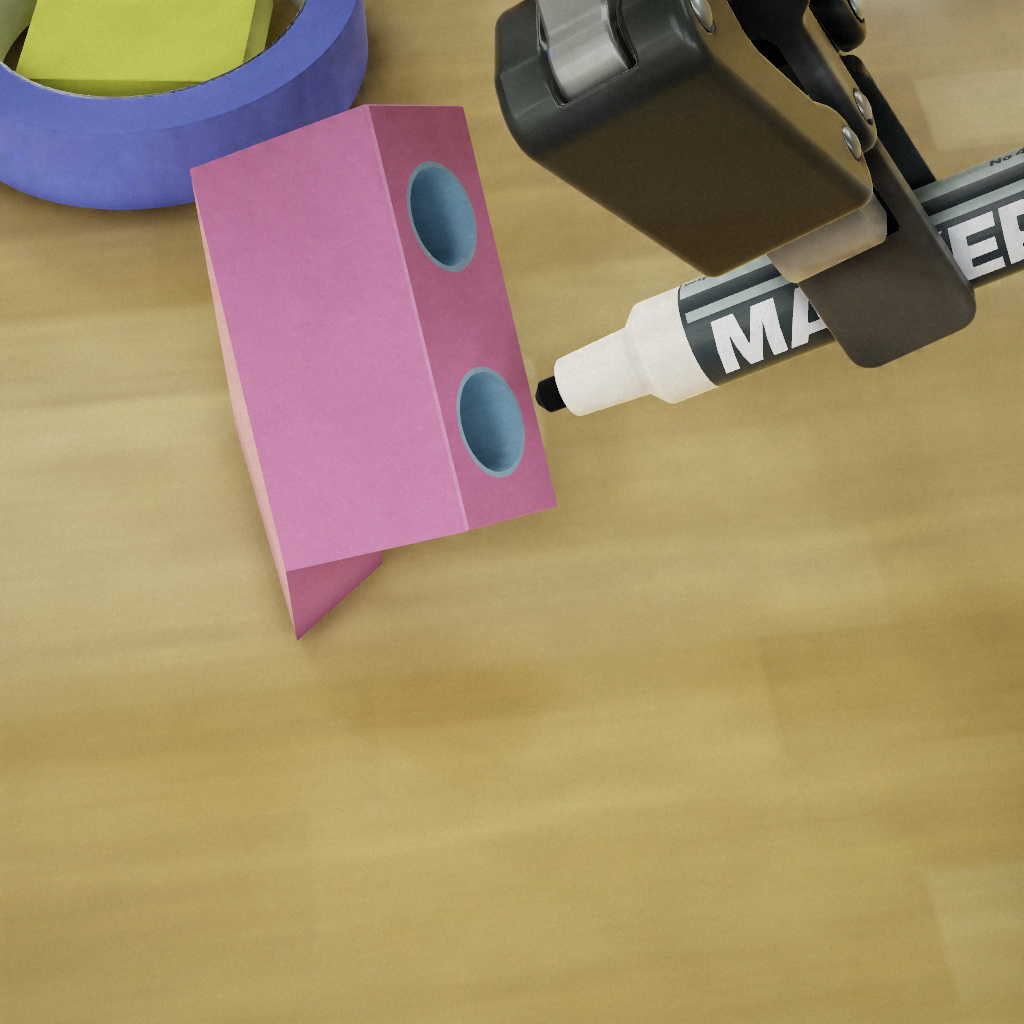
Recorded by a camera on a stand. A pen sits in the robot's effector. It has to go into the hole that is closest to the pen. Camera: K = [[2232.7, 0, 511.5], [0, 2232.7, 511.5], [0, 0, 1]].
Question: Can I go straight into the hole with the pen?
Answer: No. Tilt the pen's rear end 7 degrees toward the bottom of the picture and 13 degrees to the near side, pivoting on its leading end. Move the pen 4 mm to the far side. Then guide it straight in.
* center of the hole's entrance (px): [491, 421]
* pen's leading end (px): [538, 399]
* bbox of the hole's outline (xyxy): [460, 372, 521, 471]
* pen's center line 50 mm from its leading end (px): [805, 294]
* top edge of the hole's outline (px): [478, 372]
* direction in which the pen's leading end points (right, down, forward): [-0.87, 0.32, 0.37]
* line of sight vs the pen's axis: 70 degrees
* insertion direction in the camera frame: [-0.80, 0.18, 0.57]
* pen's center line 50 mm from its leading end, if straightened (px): [792, 333]
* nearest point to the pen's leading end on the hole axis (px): [553, 406]
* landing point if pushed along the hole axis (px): [476, 415]
